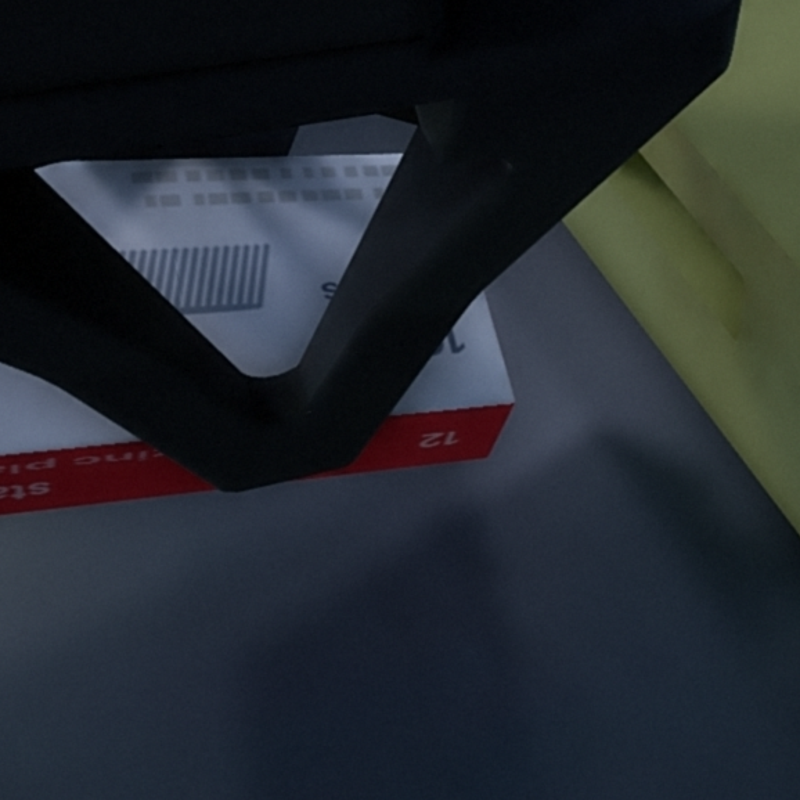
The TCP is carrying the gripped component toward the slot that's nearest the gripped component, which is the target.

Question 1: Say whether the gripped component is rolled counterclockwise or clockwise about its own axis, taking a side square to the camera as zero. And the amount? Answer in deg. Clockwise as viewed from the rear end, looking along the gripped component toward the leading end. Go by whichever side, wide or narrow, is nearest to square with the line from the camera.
Counterclockwise, 33.2°

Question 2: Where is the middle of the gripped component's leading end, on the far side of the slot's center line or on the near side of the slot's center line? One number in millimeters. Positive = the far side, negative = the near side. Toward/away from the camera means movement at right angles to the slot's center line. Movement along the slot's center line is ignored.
0

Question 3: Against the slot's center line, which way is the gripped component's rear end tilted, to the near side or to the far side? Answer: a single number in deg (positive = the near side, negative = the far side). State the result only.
+7.6

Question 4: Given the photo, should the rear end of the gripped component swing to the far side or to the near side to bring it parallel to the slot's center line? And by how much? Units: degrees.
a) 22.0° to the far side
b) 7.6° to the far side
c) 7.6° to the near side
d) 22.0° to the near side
b

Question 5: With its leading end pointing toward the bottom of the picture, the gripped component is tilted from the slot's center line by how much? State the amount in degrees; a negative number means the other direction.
+20.6

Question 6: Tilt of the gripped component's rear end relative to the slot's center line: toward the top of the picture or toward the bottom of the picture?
Up

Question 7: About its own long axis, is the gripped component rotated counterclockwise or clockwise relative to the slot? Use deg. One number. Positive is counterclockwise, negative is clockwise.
-7.4

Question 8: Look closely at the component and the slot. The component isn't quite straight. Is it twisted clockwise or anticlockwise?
clockwise

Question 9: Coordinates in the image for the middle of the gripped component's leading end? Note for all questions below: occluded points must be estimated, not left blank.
(466, 301)

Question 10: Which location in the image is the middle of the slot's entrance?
(658, 210)

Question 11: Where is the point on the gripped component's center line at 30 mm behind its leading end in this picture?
(209, 318)

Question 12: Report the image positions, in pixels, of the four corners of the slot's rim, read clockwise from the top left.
(583, 84), (744, 277), (737, 344), (585, 154)

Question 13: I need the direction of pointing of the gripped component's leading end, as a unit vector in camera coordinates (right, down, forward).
[0.91, -0.05, 0.42]

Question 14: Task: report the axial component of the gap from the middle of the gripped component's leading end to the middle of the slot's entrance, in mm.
27 mm

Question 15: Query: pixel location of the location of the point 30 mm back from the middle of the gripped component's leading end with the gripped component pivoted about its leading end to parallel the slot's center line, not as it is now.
(231, 413)

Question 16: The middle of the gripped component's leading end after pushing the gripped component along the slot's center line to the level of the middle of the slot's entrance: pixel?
(658, 209)
